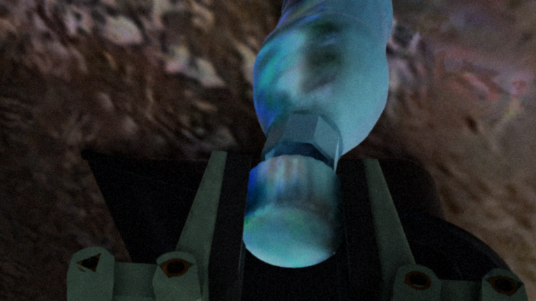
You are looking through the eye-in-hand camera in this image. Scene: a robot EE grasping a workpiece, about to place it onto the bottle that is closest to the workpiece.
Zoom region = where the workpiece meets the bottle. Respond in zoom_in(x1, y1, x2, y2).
zoom_in(210, 90, 370, 250)
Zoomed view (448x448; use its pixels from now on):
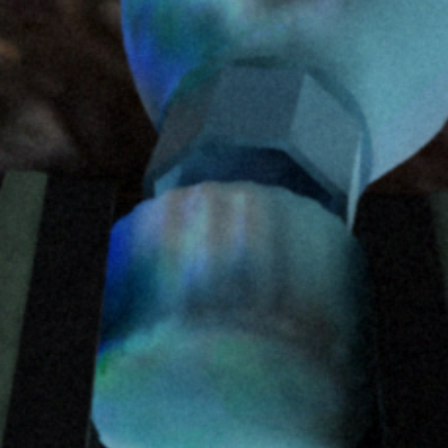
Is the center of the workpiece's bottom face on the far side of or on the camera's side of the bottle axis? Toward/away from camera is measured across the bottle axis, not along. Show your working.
Leading end at (231, 279), bottle at (244, 221)
Gap along the axis ≈ 13.9 mm
Pushed straight on, it lands at (250, 210)
Its miss has a component of 12.6 px towards the camera
Scale that way ≈ 6.66 px/mm
Offset = 12.6 / 6.66 = 1.9 mm
=> Camera's side
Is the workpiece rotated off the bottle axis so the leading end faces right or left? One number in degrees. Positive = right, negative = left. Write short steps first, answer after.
Leading end at (231, 279)
10 mm back along its center line: (229, 346)
If it were straight, that would be at (216, 334)
The difference has a component of 16.2 px right
At about 9.19 px/mm, that's 16.2 / 9.19 = 1.8 mm
Its tail end leans asin(1.8 / 10) = 10° that way, so its leading end points left
=> -10
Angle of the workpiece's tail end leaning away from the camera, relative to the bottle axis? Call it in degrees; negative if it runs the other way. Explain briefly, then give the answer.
Leading end at (231, 279)
10 mm back along its center line: (229, 346)
If it were straight, that would be at (216, 334)
The difference has a component of 8.8 px away from the camera
At about 6.98 px/mm, that's 8.8 / 6.98 = 1.3 mm
Its tail end leans asin(1.3 / 10) = 7° that way, so its leading end points towards the camera
=> 7
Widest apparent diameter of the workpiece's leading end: 280 px
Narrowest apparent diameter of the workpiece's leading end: 192 px
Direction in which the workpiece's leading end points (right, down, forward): [0.04, -0.68, 0.73]
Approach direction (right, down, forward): [0.20, -0.55, 0.81]
